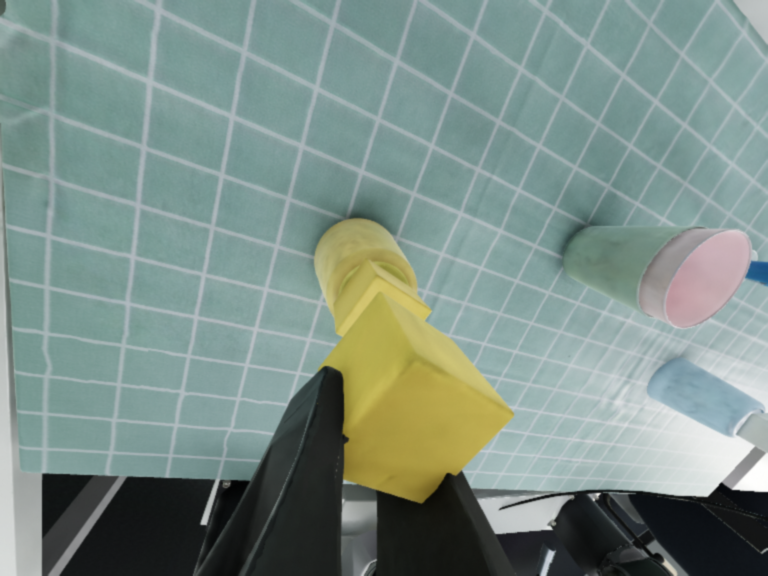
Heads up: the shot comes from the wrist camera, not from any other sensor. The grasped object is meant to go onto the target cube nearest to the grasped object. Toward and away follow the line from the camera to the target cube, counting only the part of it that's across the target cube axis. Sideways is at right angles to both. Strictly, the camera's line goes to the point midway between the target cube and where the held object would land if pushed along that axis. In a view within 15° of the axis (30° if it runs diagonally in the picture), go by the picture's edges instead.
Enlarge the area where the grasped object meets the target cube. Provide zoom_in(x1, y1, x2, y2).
zoom_in(220, 170, 570, 520)
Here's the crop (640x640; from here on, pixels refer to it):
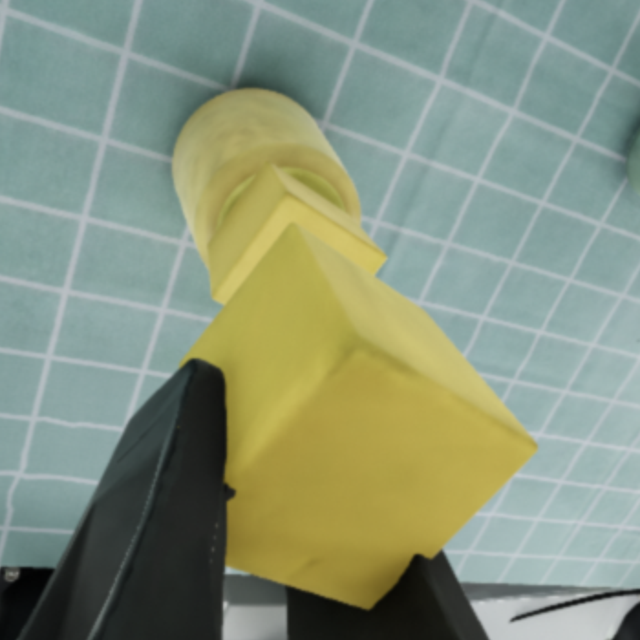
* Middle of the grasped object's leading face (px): (306, 335)
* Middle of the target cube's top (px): (302, 277)
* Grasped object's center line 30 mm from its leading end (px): (356, 466)
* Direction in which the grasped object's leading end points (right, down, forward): [-0.21, -0.35, 0.91]
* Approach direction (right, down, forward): [-0.21, -0.34, 0.92]
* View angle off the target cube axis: 30°
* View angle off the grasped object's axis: 37°
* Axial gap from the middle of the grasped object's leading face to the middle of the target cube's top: 34.2 mm
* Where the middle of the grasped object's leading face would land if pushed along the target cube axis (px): (276, 260)
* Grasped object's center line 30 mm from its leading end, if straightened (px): (357, 464)
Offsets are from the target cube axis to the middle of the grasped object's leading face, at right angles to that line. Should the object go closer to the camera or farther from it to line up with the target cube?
Farther
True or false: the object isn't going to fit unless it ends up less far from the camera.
False
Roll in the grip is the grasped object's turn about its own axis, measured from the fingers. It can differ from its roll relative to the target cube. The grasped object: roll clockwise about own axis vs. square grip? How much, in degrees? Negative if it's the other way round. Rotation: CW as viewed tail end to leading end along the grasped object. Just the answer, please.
1
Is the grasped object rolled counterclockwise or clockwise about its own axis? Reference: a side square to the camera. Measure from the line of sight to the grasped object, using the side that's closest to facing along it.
Counterclockwise
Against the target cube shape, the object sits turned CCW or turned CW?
CW
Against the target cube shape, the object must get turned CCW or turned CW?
CCW
